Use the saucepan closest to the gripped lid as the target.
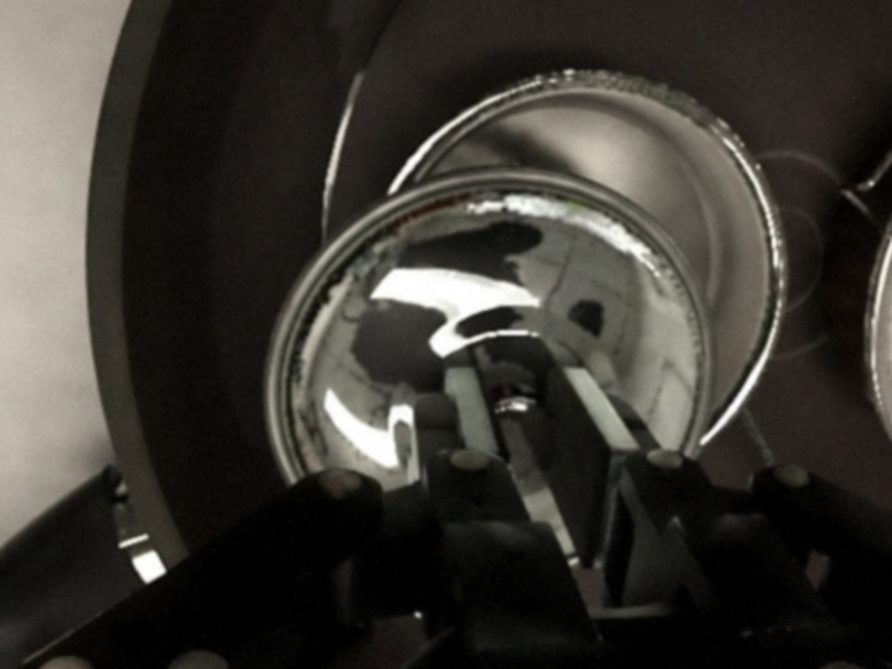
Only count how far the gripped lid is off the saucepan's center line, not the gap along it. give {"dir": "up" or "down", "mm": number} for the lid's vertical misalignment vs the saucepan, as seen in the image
{"dir": "down", "mm": 15.9}
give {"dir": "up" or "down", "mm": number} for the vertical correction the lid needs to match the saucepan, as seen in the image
{"dir": "up", "mm": 15.9}
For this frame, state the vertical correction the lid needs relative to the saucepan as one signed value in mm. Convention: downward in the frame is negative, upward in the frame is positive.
+15.9 mm
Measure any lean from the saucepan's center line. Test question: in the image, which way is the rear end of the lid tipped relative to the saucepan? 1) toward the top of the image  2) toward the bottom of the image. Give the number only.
2
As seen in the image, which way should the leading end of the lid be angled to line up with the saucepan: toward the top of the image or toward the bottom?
bottom
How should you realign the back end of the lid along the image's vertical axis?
Tilt it up
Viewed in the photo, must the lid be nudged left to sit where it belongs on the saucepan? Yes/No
No
